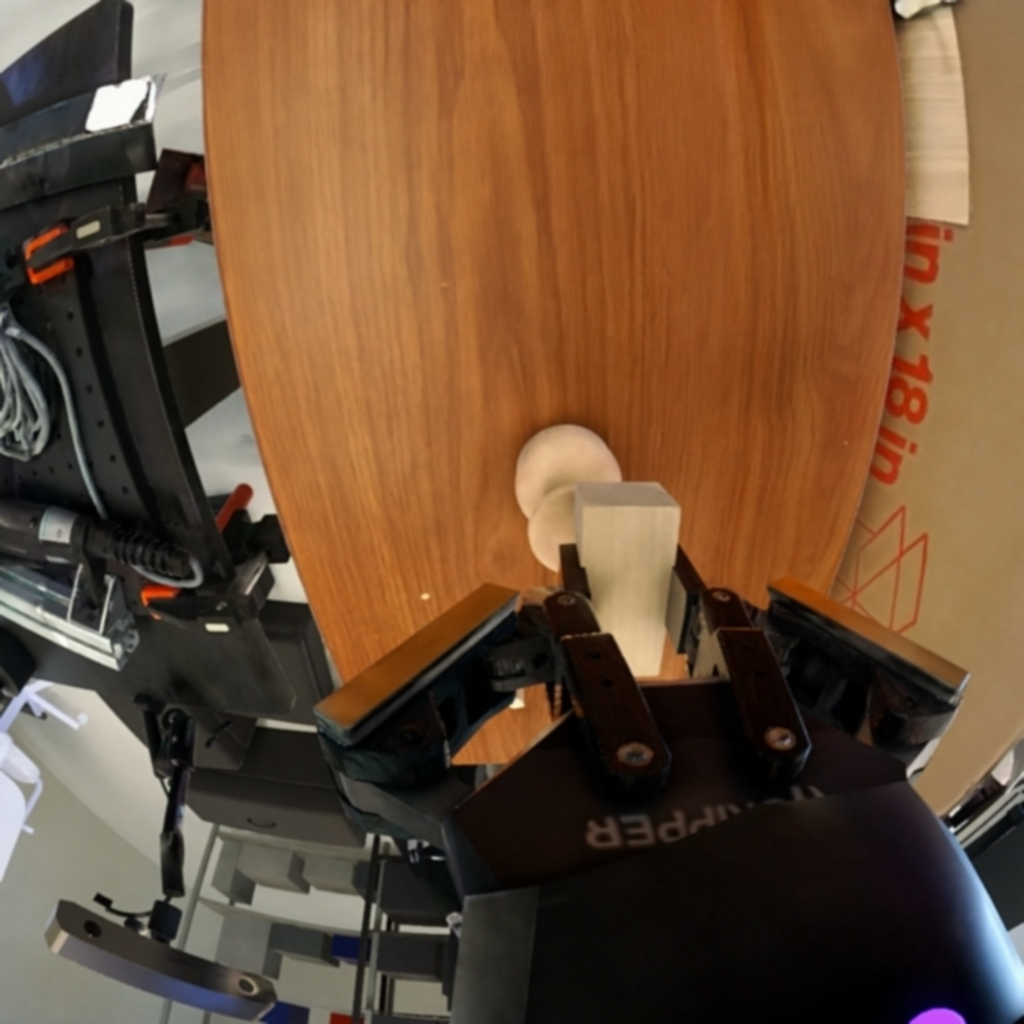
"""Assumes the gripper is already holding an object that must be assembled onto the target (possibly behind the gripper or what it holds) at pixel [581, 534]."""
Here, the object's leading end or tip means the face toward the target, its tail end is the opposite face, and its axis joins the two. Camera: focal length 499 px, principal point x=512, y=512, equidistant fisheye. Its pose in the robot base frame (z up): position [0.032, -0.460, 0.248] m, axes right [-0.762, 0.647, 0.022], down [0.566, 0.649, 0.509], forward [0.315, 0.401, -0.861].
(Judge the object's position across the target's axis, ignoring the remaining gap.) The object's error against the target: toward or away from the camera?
Away
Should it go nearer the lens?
Yes
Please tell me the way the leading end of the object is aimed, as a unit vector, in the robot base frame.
[0.08, 0.20, -0.98]
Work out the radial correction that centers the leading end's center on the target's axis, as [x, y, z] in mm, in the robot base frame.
[5.9, -7.5, 0.0]
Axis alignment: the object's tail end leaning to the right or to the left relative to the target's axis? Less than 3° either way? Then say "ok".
ok
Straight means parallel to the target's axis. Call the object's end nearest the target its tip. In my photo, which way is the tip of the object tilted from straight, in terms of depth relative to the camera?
Away from the camera
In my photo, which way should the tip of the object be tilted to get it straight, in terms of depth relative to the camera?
Toward the camera
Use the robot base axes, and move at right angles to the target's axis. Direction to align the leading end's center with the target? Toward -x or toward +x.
+x
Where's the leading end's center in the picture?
x=612, y=562
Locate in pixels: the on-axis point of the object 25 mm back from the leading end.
x=622, y=594
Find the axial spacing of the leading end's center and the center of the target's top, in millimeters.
15.8 mm
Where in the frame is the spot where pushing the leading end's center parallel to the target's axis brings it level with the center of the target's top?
x=604, y=538
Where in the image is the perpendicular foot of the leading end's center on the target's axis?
x=587, y=558
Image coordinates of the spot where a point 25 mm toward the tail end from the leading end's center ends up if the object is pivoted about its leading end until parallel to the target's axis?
x=626, y=607
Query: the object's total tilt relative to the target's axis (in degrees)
13°
